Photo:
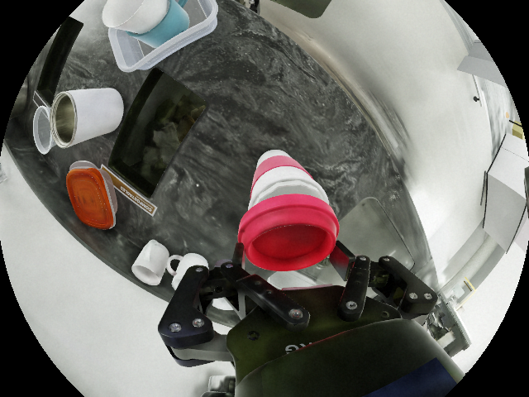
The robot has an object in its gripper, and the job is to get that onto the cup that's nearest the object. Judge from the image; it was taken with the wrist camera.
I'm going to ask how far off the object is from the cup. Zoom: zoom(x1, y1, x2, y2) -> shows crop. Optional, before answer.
zoom(200, 140, 370, 310)
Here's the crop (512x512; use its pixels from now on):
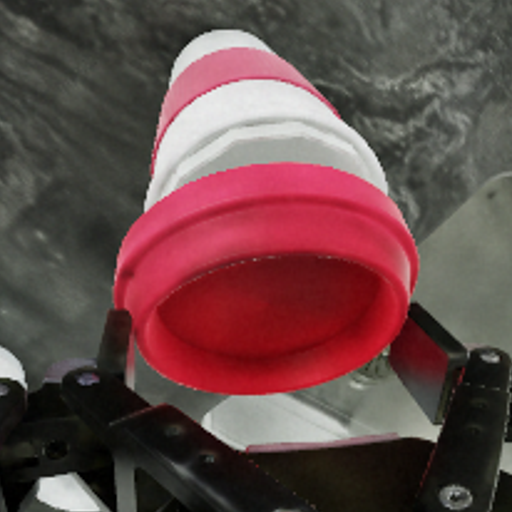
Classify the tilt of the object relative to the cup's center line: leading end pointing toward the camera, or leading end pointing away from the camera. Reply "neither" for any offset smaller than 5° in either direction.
toward
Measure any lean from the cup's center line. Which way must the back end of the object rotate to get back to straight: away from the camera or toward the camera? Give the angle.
Toward the camera, 13°
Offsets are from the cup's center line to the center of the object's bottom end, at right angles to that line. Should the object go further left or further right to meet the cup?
right
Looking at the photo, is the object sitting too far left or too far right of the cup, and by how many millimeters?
Too far left, 5.6 mm
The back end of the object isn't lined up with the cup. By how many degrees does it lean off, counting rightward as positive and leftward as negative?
-5°
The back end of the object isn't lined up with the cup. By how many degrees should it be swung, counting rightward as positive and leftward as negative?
+5°
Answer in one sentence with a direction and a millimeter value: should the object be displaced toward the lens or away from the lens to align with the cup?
It should be displaced 4.9 mm away from the lens.
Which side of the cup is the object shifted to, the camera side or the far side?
The camera side, 4.9 mm.
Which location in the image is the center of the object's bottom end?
[265, 273]
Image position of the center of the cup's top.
[274, 241]
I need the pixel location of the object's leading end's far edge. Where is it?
[287, 343]
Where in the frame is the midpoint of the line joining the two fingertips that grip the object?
[263, 321]
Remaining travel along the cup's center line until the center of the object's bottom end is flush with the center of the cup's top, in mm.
21.7 mm
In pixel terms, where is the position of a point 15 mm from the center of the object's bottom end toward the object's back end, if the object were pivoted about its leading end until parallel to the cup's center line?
[273, 305]
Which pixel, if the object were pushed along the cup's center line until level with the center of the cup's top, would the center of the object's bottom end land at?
[255, 234]
